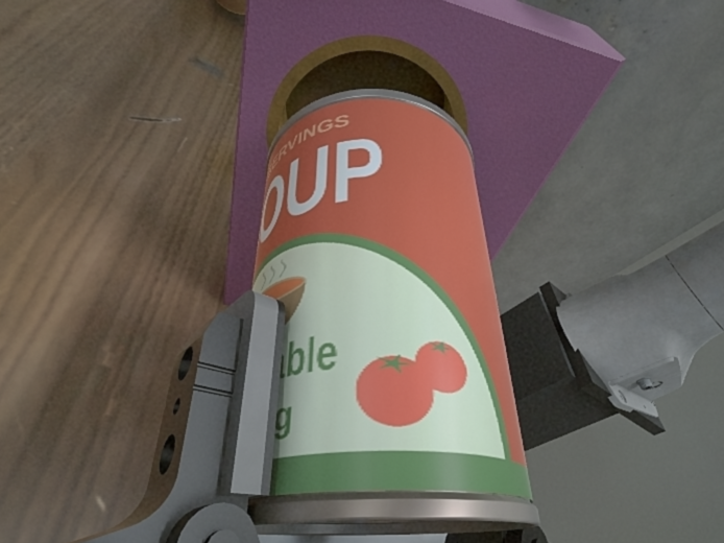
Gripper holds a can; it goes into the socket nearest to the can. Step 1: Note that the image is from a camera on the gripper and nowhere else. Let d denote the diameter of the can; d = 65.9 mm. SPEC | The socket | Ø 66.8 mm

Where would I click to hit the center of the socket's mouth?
(367, 146)
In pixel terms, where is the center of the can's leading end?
(370, 179)
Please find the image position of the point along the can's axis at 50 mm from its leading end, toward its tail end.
(373, 316)
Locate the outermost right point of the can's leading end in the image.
(472, 175)
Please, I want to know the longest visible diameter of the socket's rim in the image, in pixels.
177 px
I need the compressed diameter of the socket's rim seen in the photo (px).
166 px
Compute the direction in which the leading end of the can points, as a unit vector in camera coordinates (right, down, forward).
[-0.01, -0.87, 0.49]
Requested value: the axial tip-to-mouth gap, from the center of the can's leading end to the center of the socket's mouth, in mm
31.0 mm
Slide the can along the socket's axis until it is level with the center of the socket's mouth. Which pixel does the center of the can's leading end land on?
(367, 134)
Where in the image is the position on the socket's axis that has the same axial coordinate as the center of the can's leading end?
(370, 192)
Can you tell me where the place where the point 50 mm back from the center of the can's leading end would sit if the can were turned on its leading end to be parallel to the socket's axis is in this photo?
(377, 290)
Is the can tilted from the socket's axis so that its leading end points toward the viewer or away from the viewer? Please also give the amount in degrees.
Toward, 13°
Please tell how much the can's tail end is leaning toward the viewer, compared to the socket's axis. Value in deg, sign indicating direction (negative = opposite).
-13
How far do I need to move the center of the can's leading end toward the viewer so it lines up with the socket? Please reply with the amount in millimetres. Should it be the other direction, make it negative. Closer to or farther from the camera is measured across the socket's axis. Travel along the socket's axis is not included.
-4.9
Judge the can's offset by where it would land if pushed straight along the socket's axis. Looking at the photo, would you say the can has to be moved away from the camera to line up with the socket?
Yes
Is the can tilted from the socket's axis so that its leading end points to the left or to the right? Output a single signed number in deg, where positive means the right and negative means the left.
2
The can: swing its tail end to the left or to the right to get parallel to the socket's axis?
Right
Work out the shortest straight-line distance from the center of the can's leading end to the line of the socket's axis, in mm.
4.9 mm
